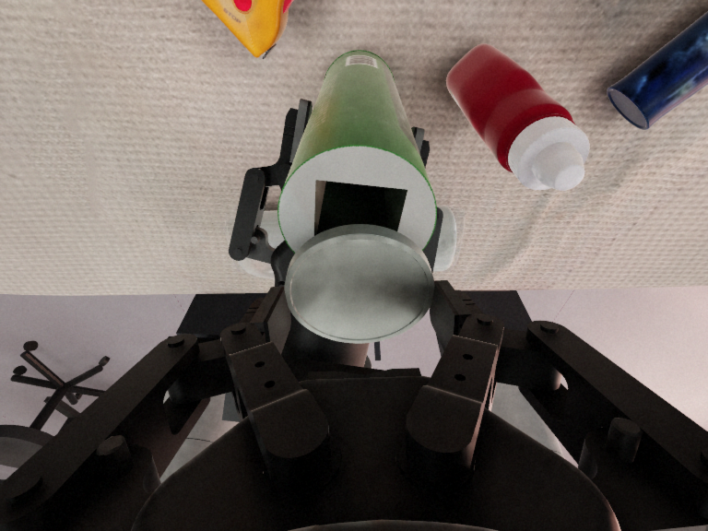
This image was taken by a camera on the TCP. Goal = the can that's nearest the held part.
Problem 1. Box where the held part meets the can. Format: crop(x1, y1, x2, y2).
crop(210, 50, 580, 420)
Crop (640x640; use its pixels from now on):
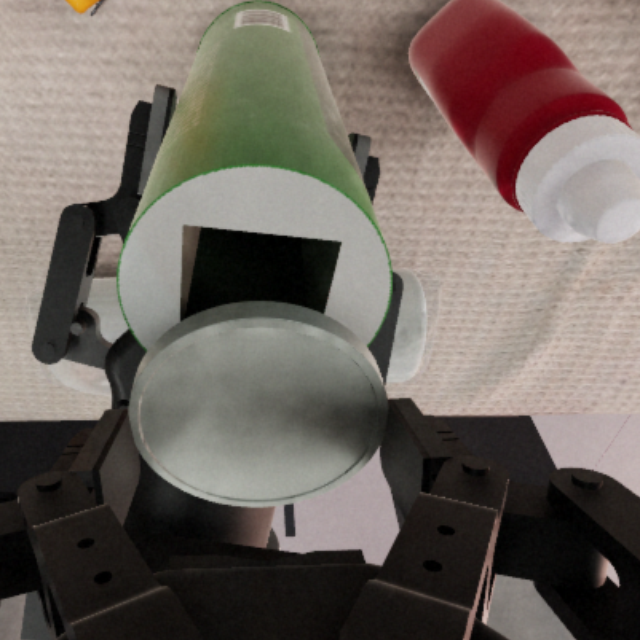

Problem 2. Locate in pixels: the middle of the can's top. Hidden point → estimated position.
(253, 300)

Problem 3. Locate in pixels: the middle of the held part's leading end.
(257, 406)

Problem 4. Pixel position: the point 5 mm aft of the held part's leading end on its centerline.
(258, 419)

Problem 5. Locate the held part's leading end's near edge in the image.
(257, 300)

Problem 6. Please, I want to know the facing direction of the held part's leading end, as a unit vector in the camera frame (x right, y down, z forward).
[0.00, -0.63, 0.78]

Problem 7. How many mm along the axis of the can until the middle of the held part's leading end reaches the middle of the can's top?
2.9 mm

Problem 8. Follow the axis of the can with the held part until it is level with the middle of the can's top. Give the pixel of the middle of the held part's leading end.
(257, 399)

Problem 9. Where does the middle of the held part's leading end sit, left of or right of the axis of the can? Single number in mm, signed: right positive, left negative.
0.8

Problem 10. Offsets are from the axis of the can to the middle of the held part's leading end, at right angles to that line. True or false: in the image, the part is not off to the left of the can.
True

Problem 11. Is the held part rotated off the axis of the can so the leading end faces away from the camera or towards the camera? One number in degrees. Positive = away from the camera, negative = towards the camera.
4

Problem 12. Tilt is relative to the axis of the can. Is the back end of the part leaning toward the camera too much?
Yes

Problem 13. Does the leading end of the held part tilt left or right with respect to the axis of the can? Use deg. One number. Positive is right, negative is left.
-1

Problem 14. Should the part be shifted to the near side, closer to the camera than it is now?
Yes
